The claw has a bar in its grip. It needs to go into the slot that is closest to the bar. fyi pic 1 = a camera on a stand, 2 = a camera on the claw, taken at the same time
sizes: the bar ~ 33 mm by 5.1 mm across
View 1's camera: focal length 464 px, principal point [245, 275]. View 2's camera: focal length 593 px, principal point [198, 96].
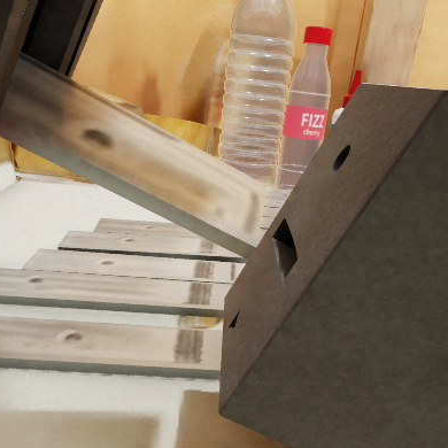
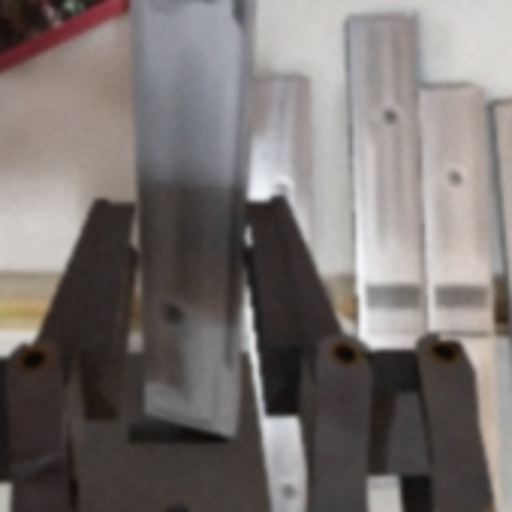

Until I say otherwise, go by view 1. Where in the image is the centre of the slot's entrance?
[283, 245]
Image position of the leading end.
[258, 219]
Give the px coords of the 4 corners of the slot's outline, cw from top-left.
[285, 216], [299, 257], [281, 283], [272, 237]
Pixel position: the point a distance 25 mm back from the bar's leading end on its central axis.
[180, 178]
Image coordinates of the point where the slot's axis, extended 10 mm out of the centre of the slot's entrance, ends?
[254, 229]
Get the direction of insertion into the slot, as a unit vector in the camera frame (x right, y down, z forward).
[0.86, 0.46, 0.22]
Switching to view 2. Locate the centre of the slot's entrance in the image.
[177, 433]
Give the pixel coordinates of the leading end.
[190, 419]
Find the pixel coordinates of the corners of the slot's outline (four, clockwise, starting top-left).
[128, 423], [226, 422], [228, 443], [126, 443]
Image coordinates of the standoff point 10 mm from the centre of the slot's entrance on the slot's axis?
[178, 413]
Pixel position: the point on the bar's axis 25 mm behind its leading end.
[190, 366]
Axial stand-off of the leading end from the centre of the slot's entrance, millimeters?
9.6 mm
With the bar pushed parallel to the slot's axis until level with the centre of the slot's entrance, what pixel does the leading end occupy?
[190, 438]
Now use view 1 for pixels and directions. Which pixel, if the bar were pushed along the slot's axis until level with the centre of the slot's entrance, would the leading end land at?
[286, 234]
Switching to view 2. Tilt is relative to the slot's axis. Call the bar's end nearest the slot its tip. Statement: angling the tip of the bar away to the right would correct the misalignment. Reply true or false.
false
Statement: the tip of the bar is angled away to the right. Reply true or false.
true
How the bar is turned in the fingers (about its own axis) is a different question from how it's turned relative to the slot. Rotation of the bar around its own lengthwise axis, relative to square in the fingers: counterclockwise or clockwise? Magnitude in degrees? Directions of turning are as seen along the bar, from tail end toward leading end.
17 deg clockwise
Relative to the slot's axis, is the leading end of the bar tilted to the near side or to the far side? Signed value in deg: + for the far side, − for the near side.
-1
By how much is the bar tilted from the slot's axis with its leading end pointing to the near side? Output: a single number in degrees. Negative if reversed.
1
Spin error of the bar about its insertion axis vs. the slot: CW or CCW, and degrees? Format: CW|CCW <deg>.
CW 18
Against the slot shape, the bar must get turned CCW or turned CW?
CCW
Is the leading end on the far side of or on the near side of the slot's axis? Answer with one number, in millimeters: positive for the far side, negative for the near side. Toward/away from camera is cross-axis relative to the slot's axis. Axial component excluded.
-2.0
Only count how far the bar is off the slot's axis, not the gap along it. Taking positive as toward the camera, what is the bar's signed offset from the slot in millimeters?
+2.0 mm
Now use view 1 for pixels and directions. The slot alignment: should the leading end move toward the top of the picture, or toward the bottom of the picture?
Down
